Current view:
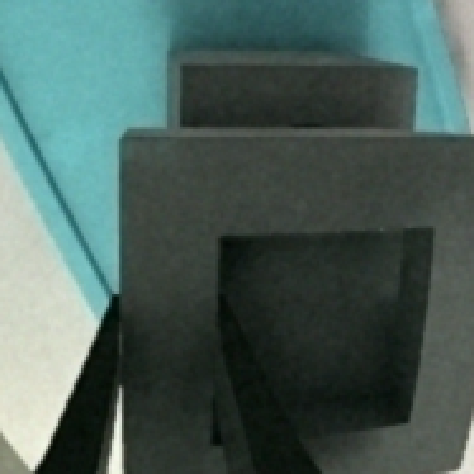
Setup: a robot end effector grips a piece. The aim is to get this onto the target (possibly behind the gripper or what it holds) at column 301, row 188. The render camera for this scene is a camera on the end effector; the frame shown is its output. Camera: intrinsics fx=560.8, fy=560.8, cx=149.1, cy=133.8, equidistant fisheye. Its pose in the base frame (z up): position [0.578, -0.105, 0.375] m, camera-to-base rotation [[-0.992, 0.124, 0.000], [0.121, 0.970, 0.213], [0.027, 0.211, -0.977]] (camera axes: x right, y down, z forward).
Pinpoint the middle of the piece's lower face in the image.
(254, 255)

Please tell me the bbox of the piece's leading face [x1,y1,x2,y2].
[126, 127, 375, 373]

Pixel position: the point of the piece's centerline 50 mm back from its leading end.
(291, 299)

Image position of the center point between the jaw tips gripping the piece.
(166, 306)

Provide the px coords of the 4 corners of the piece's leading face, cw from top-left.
(126, 127), (375, 128), (360, 360), (127, 373)

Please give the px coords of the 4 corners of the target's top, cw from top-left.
(178, 63), (419, 66), (395, 288), (177, 303)

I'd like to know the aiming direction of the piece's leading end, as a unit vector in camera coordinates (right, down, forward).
[-0.02, -0.03, 1.00]

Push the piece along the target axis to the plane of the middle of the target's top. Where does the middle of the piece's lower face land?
(248, 243)

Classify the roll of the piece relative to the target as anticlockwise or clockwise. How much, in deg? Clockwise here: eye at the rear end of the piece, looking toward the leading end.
clockwise, 1°

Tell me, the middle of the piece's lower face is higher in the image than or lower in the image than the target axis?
lower

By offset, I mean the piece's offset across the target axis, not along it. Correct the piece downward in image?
No

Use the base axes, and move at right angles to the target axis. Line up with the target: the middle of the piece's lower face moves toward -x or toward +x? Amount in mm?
-x, 21.3 mm

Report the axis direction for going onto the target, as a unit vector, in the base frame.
[0.00, 0.00, -1.00]

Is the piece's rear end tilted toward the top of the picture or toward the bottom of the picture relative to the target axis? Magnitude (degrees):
up, 10°

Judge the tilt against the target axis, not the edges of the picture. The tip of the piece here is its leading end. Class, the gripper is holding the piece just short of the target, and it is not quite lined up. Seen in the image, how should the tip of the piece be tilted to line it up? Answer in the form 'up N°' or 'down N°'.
up 10°

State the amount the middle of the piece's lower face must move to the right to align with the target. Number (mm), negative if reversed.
+18.9

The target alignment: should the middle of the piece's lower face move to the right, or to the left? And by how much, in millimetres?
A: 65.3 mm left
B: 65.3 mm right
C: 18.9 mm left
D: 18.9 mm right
D
